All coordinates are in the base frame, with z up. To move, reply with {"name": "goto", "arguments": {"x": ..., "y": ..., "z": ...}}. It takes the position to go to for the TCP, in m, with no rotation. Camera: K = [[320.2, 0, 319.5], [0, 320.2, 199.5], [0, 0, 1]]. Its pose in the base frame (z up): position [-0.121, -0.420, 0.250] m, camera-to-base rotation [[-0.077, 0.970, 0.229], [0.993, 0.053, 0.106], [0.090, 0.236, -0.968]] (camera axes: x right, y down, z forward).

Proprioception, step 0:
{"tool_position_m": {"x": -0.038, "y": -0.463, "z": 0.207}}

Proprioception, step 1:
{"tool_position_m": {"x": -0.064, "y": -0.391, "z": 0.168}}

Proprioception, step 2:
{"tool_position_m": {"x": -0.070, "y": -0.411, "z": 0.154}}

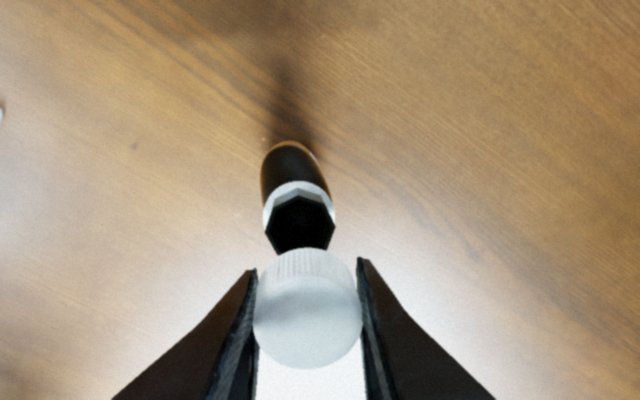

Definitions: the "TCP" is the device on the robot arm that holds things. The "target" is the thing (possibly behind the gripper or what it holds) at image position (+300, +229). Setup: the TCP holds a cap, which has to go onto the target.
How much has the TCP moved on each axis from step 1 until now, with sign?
{"x": -0.006, "y": -0.020, "z": -0.014}
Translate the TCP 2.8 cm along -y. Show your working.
Now at {"x": -0.070, "y": -0.411, "z": 0.154}
Move by {"x": 0.000, "y": -0.028, "z": 0.000}
x: -0.070 + 0.000 = -0.070
y: -0.411 - 0.028 = -0.439
z: 0.154 + 0.000 = 0.154
So: {"name": "goto", "arguments": {"x": -0.070, "y": -0.439, "z": 0.154}}
